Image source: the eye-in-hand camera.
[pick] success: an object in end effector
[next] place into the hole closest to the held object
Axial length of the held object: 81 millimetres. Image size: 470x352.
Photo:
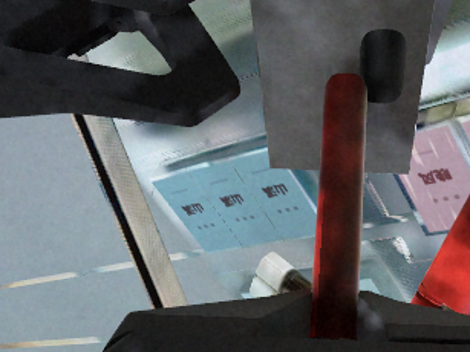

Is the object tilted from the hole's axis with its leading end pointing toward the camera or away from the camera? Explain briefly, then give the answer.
If it were straight, the object would be seen about 46° from end-on
It's seen about 56° from end-on
Its tail end leans 56 - 46 = 10° away from the camera, so its leading end points toward the camera
Answer: Toward
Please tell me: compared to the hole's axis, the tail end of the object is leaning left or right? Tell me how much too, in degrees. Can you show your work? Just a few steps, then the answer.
Leading end at (346, 98)
50 mm back along its center line: (336, 288)
If it were straight, that would be at (332, 272)
The difference has a component of 3.8 px right
At about 4.58 px/mm, that's 3.8 / 4.58 = 0.8 mm
Its tail end leans asin(0.8 / 50) = 1° that way, so its leading end points left
Answer: Right, 1°
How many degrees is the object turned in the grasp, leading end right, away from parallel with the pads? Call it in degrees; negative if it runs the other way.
1
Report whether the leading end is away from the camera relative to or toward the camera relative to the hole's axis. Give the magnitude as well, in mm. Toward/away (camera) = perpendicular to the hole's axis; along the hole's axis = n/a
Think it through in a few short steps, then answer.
Leading end at (346, 98), hole at (382, 68)
Gap along the axis ≈ 4.4 mm
Pushed straight in, it lands at (347, 85)
Its miss has a component of 18.0 px away from the camera
Scale that way ≈ 2.99 px/mm
Offset = 18.0 / 2.99 = 6.0 mm
Answer: Away, 6.0 mm
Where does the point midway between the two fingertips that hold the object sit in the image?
(336, 316)
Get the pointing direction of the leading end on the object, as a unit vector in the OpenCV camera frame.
[0.08, -0.94, 0.34]
